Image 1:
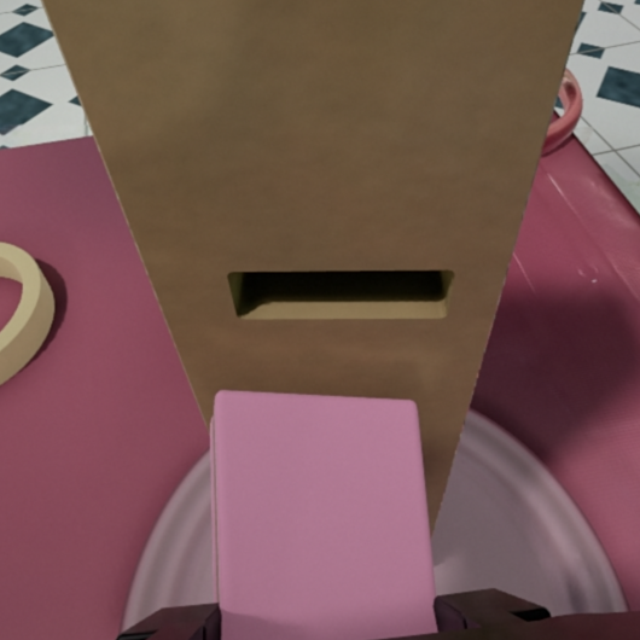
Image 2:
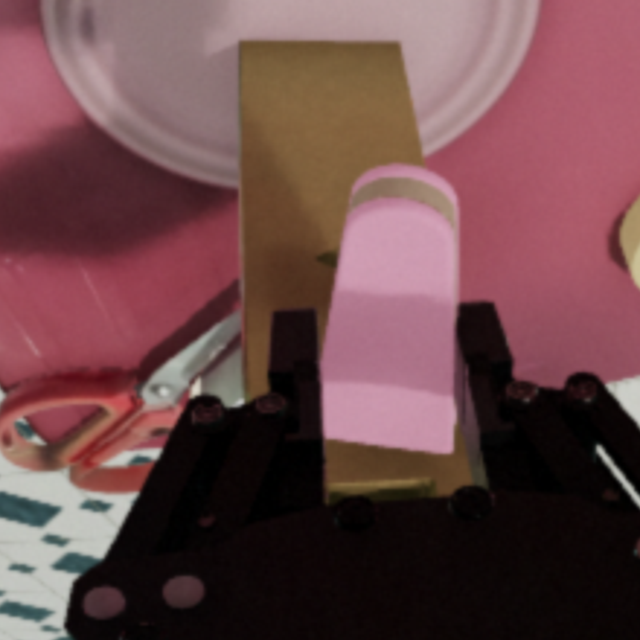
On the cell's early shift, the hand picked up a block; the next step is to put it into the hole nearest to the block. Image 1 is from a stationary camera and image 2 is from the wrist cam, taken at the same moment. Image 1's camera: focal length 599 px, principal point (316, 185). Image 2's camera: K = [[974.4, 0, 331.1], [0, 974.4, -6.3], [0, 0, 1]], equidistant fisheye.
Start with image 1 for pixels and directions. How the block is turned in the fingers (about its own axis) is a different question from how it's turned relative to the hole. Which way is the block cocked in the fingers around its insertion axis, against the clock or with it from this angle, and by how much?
With the clock, 12°
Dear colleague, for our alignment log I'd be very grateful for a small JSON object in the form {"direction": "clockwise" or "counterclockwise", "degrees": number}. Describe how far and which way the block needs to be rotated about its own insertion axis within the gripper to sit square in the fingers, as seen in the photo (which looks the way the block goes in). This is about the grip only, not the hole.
{"direction": "counterclockwise", "degrees": 12}
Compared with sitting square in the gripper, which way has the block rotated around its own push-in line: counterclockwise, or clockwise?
It has rotated clockwise, by 12 degrees.
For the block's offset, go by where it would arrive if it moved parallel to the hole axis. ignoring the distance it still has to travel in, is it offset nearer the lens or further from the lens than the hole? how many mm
further from the lens, 14 mm
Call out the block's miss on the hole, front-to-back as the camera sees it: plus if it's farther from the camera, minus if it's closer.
+14 mm
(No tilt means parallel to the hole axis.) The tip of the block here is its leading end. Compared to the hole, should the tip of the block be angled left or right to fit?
Right.
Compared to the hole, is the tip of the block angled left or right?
Left.
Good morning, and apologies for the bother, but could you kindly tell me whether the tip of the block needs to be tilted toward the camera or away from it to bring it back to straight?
Toward
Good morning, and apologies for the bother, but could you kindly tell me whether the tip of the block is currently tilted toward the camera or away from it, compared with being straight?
Away
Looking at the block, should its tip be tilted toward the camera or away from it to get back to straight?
toward
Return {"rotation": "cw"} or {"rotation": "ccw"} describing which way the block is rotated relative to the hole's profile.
{"rotation": "cw"}
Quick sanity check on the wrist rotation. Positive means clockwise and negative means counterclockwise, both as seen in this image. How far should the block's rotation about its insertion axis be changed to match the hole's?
-14°
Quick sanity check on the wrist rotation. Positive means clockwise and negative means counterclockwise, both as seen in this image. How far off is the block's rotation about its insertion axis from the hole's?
14°
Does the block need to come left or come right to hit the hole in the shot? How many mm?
Right, 4 mm
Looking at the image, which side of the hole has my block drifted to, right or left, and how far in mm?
Left, 4 mm
